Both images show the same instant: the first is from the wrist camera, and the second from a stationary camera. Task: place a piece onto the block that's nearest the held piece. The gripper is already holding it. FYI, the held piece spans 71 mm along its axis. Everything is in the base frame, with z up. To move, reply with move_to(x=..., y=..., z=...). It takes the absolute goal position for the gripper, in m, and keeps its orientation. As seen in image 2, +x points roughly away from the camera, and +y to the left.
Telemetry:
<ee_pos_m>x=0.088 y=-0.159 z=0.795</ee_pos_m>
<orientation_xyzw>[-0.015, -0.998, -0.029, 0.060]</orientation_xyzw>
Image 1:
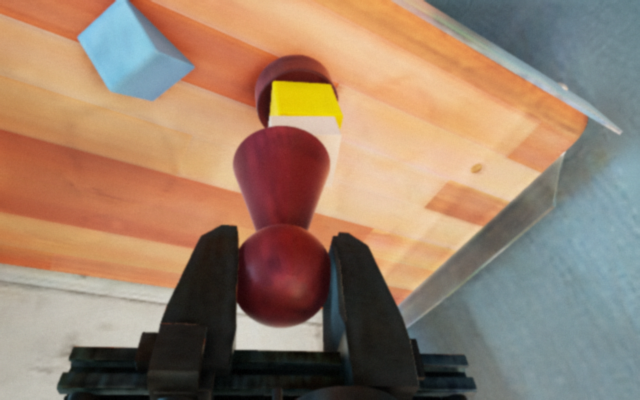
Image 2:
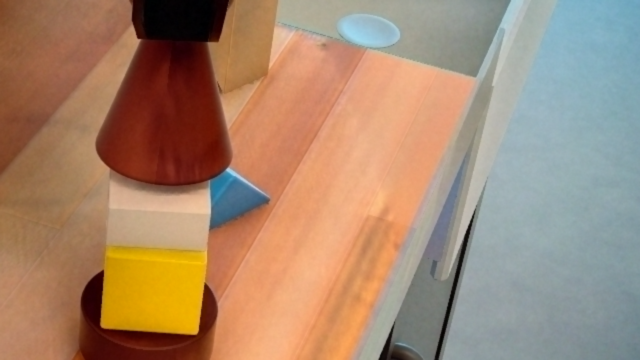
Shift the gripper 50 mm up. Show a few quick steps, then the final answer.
Now at x=0.088 y=-0.159 z=0.795
Move by x=0.000 y=0.000 z=0.050
x: 0.088 + 0.000 = 0.088
y: -0.159 + 0.000 = -0.159
z: 0.795 + 0.050 = 0.845
So: move_to(x=0.088, y=-0.159, z=0.845)
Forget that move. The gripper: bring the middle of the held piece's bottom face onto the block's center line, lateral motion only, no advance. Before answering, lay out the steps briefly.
Now at x=0.088 y=-0.159 z=0.795
Move by x=-0.010 y=0.001 z=0.000
x: 0.088 - 0.010 = 0.078
y: -0.159 + 0.001 = -0.158
z: 0.795 + 0.000 = 0.795
So: move_to(x=0.078, y=-0.158, z=0.795)
